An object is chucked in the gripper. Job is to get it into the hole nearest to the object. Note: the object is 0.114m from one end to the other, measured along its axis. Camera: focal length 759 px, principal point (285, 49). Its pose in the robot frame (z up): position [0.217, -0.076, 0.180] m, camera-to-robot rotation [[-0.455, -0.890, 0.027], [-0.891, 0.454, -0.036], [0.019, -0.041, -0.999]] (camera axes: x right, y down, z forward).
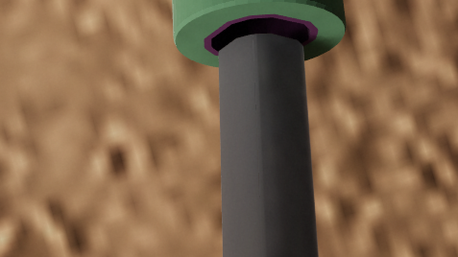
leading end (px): (260, 52)
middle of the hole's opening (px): (260, 39)
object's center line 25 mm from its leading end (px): (268, 224)
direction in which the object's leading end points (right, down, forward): [-0.06, -0.91, 0.42]
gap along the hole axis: 0.8 mm
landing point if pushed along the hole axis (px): (260, 47)
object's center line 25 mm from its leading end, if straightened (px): (274, 225)
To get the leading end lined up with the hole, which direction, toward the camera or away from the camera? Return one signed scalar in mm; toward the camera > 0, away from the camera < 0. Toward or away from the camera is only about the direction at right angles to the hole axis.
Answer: 3.1
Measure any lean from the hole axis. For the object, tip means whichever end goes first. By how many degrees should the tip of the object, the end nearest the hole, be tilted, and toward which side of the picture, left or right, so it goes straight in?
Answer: 2° to the left
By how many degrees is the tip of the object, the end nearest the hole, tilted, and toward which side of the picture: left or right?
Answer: 2° to the right
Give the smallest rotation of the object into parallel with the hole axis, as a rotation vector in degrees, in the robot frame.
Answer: [-1, -3, 2]
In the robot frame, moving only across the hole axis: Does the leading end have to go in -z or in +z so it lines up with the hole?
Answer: +z
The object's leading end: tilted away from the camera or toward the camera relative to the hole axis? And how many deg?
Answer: away, 3°
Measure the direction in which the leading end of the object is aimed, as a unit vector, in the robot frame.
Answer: [0.84, -0.38, -0.38]
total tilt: 3°
